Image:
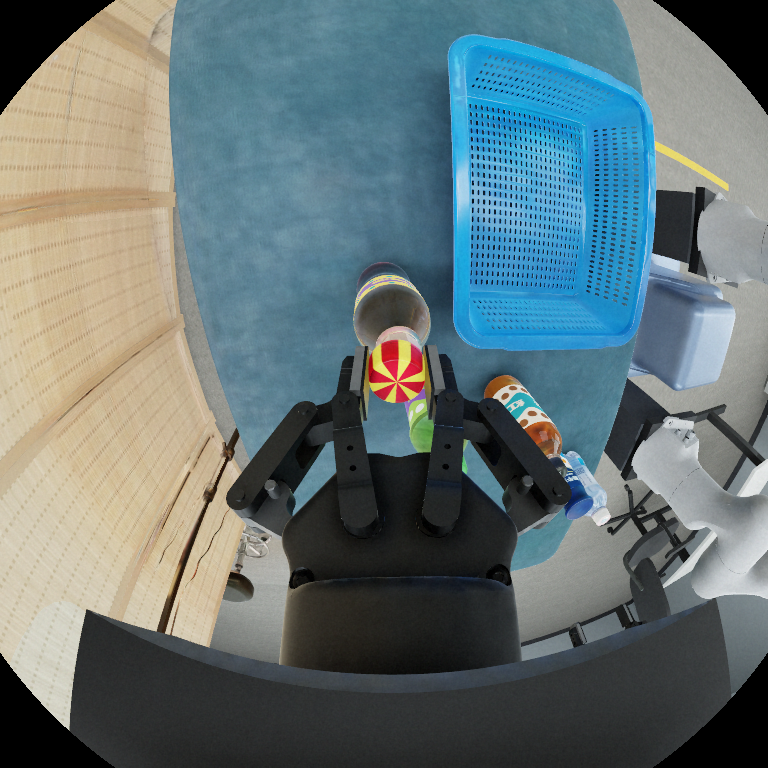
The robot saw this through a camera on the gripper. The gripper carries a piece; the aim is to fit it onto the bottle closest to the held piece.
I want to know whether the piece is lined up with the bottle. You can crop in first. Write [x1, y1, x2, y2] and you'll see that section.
[350, 300, 450, 400]
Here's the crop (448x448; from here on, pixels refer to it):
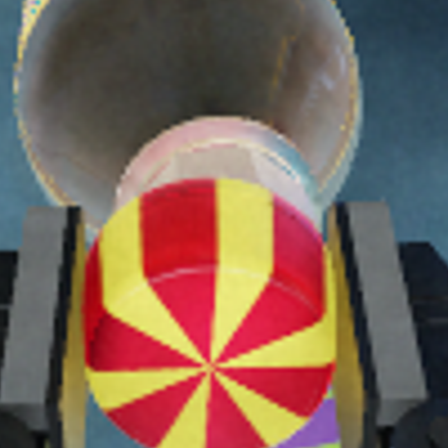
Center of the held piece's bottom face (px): (208, 287)
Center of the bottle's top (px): (231, 272)
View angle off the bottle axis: 25.1°
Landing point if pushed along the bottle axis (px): (202, 257)
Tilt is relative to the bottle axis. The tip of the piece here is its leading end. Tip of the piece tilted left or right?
Right
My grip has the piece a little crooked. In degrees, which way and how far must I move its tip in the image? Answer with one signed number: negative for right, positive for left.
5.4°
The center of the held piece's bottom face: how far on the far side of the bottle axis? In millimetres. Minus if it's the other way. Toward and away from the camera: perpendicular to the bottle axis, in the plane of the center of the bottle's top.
-3.0
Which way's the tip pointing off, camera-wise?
Toward the camera.
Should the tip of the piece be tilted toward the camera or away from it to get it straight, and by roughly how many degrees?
Away from the camera, 5.3°
